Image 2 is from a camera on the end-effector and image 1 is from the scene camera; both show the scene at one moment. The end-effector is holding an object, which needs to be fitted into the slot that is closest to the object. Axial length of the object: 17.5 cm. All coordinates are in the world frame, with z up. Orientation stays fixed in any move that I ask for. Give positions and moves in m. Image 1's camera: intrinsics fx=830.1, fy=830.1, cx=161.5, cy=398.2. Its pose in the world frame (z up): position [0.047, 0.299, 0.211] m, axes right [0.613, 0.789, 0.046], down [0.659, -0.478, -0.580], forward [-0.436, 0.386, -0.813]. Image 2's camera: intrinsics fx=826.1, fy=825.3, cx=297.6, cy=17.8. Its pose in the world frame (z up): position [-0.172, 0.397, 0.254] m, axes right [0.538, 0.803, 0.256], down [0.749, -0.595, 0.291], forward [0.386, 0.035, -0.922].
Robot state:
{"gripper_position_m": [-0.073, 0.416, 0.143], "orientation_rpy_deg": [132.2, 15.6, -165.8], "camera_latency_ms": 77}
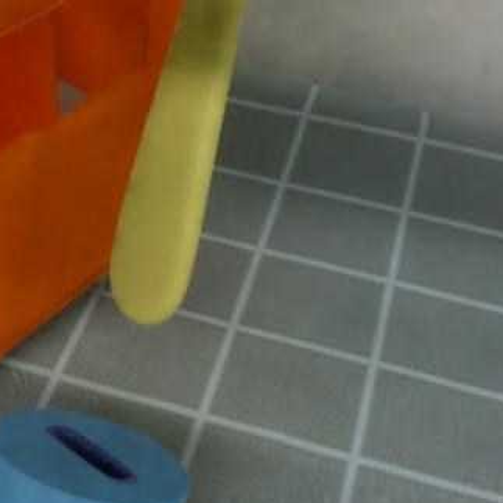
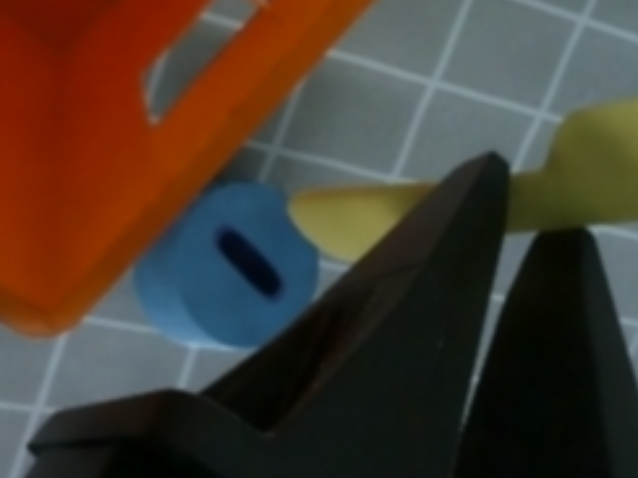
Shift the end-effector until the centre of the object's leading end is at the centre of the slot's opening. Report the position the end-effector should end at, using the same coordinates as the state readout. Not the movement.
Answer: [-0.061, 0.395, 0.123]

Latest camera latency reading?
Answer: 77 ms
